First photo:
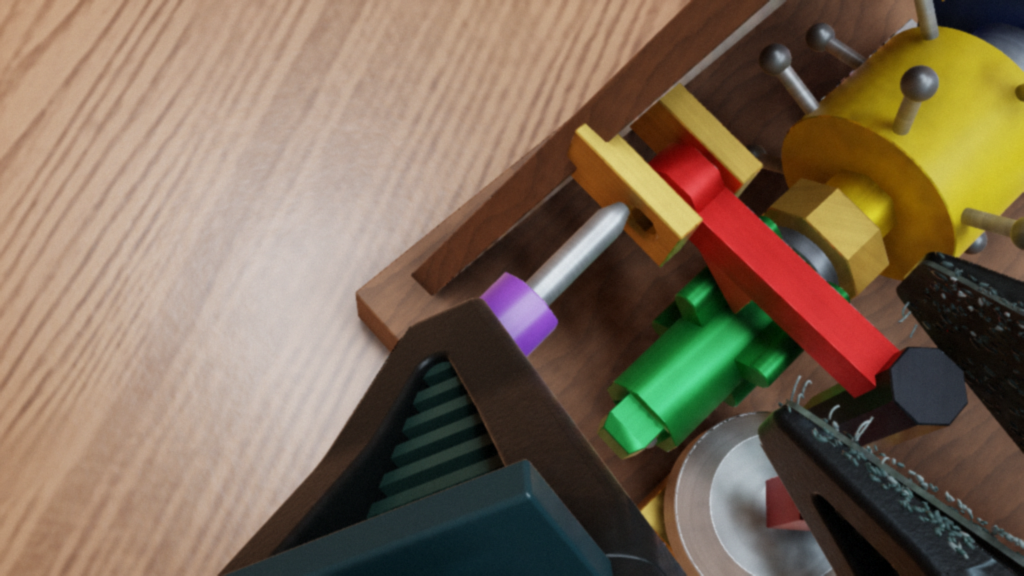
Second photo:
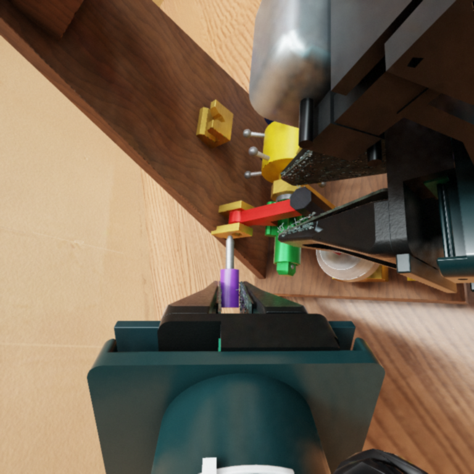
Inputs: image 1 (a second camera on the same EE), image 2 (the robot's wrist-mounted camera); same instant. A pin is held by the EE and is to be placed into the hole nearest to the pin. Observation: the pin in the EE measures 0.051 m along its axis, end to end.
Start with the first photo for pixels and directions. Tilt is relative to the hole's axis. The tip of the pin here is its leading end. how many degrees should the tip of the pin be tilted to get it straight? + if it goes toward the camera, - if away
-4°

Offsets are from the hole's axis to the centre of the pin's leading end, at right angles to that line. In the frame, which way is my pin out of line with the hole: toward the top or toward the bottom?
top

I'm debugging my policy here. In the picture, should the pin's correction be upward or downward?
Downward

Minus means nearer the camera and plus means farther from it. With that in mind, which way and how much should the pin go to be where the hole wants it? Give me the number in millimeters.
+2.8 mm

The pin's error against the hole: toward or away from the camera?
Toward

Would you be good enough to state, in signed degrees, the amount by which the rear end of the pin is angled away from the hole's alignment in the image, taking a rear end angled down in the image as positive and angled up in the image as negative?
+4°

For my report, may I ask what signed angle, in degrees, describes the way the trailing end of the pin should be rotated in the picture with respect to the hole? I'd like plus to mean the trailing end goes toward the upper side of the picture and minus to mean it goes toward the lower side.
+4°

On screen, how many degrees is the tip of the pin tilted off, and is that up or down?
4°, up
